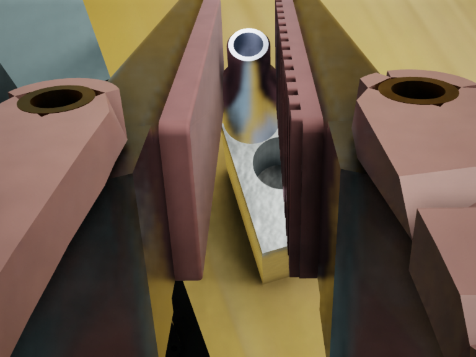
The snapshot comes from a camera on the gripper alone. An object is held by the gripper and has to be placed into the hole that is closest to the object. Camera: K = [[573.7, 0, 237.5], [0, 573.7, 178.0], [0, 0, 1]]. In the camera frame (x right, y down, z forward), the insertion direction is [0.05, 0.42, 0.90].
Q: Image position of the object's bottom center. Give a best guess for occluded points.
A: (251, 119)

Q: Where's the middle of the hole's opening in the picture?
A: (282, 162)

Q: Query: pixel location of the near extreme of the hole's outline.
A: (282, 189)

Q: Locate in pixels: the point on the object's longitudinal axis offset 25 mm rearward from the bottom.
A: (248, 44)

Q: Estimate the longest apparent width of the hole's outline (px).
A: 59 px

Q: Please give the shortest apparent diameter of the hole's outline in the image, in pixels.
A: 52 px

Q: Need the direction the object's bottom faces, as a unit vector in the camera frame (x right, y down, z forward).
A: [0.04, 0.41, 0.91]

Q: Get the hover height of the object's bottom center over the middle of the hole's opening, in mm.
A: 17 mm

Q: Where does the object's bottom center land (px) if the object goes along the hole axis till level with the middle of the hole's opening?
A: (253, 157)

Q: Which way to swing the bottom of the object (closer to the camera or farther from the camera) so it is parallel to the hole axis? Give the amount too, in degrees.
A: closer, 0.6°

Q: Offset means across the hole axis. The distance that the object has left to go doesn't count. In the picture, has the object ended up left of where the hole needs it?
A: Yes

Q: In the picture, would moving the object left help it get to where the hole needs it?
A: No

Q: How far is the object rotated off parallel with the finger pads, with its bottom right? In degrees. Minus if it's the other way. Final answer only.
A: -0.1

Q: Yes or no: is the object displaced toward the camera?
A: No
